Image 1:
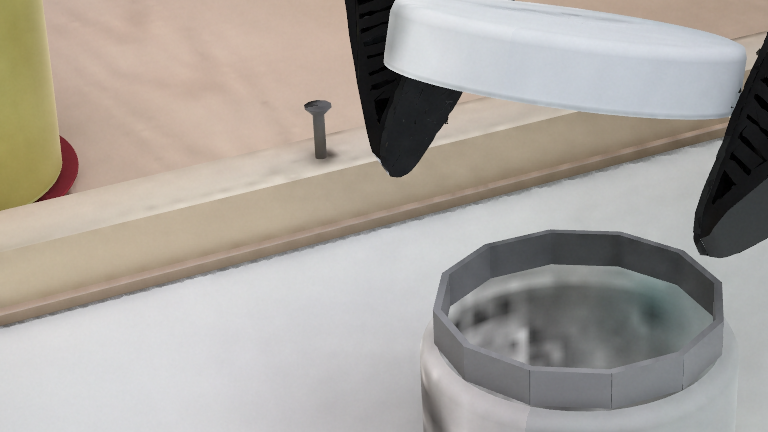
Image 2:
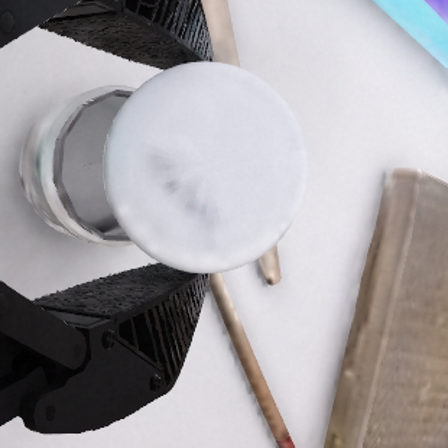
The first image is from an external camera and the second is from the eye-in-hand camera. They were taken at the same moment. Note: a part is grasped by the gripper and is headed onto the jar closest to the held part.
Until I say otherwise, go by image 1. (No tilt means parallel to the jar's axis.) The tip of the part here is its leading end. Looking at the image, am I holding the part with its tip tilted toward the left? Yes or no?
Yes

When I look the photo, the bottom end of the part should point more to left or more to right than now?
right

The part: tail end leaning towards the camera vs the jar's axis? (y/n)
no

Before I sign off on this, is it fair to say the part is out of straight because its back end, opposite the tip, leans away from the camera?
Yes

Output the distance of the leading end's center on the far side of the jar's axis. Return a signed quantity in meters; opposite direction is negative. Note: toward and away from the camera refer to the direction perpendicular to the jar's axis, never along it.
-0.005

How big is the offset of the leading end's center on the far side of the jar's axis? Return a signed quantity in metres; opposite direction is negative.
-0.005

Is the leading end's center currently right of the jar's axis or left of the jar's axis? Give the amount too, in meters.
0.004 m left

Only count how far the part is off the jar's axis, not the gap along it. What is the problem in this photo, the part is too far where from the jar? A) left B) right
A
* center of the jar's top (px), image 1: [578, 295]
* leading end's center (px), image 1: [559, 84]
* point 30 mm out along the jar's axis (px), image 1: [579, 145]
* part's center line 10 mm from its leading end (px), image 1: [568, 25]
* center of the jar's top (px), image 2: [128, 166]
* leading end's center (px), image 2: [203, 167]
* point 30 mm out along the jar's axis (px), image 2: [163, 165]
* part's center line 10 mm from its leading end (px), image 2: [209, 167]
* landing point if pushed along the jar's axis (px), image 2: [145, 167]
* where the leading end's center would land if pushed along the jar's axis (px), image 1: [558, 310]

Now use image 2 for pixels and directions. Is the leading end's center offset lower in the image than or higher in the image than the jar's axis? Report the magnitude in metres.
0.001 m lower
